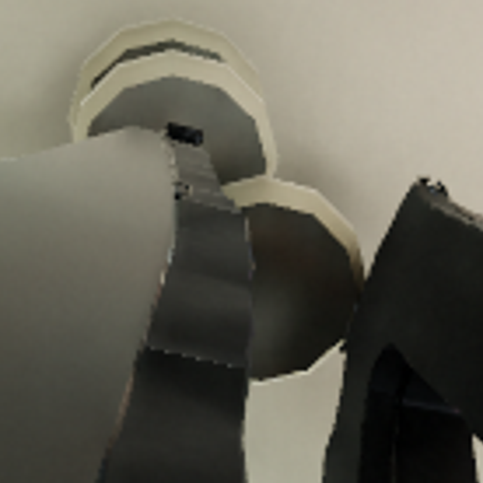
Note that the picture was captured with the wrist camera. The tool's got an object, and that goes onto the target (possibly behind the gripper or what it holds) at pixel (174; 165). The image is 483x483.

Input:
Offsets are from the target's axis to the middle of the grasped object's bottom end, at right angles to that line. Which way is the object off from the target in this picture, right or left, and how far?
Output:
Right, 5.6 mm
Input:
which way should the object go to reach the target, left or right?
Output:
left
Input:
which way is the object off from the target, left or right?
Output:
right
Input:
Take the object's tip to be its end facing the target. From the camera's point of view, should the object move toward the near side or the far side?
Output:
Toward the near side.
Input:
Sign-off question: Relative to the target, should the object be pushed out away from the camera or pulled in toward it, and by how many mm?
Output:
In toward the camera, 8.8 mm
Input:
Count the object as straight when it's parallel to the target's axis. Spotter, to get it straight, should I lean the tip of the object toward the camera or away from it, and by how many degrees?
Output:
Toward the camera, 5°
